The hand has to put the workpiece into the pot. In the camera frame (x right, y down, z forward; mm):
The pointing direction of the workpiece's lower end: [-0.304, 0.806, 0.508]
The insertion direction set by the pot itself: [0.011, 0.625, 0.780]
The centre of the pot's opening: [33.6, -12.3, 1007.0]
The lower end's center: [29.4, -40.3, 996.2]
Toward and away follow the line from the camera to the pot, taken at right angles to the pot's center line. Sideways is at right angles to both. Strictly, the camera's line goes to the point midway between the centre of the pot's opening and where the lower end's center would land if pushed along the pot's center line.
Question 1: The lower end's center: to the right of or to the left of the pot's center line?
left
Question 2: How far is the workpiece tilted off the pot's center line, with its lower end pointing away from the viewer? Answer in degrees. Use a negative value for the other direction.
-19.8
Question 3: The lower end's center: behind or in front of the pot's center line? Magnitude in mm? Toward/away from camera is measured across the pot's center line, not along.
behind, 15 mm
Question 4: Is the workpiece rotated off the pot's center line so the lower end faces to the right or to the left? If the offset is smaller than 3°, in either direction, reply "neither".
left
